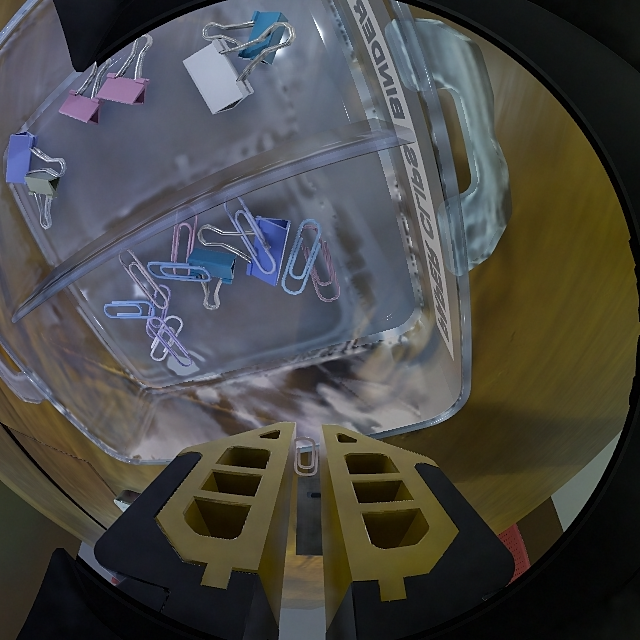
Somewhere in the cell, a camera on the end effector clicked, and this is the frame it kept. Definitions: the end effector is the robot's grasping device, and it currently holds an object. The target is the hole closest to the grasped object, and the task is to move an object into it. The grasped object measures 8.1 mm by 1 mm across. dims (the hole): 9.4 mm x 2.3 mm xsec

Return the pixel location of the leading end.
(305, 475)
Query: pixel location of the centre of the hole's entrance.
(319, 494)
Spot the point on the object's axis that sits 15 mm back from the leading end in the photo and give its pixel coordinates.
(306, 457)
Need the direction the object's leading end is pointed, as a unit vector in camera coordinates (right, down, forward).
[-0.04, 0.78, 0.62]
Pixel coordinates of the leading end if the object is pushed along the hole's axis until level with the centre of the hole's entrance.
(306, 475)
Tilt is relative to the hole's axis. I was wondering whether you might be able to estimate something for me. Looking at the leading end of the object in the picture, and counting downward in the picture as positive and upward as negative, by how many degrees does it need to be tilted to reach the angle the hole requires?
-18°
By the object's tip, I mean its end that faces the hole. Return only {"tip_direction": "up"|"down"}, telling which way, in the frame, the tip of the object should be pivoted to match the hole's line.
{"tip_direction": "up"}
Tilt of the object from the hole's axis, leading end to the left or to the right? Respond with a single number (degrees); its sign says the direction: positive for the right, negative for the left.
-6
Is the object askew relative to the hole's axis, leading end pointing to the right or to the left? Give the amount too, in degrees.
6 deg left
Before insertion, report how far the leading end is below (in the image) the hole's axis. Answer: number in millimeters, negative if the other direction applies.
-7
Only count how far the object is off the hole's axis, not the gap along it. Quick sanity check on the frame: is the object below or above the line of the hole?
Above
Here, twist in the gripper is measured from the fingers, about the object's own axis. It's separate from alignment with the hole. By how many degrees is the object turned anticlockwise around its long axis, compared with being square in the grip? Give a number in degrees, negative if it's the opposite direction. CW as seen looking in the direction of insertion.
-2
